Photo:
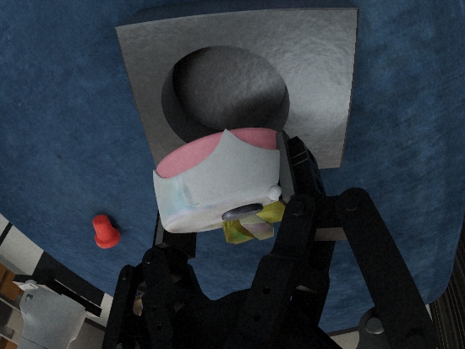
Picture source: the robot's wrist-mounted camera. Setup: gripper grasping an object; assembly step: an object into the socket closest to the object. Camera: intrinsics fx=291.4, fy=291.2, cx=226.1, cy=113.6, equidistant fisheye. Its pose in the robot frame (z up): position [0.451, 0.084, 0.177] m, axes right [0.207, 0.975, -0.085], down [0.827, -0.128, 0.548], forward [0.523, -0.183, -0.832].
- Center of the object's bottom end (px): (220, 159)
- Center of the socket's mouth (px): (224, 107)
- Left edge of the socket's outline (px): (161, 97)
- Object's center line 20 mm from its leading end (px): (231, 196)
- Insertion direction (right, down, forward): [0.08, -0.55, 0.83]
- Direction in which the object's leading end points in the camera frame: [-0.27, -0.84, 0.47]
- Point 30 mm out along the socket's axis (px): (218, 141)
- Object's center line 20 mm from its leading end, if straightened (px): (216, 188)
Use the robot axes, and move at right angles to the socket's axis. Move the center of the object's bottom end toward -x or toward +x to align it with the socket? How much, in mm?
15.0 mm -x
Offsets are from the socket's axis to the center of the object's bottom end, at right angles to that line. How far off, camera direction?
15.1 mm too far from the camera.
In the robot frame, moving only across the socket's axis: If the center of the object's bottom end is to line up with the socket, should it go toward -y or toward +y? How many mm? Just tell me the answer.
2.8 mm +y
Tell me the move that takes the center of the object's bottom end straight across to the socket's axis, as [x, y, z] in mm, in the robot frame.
[-15.0, 2.8, 0.0]
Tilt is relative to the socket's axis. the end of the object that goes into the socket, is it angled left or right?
left
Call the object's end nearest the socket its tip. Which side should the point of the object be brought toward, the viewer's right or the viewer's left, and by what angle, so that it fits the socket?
The viewer's right, 23°
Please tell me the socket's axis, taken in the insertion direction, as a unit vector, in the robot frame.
[0.00, 0.00, -1.00]
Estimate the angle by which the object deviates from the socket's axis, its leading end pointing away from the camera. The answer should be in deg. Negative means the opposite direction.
-25
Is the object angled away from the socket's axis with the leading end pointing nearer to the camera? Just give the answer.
Yes
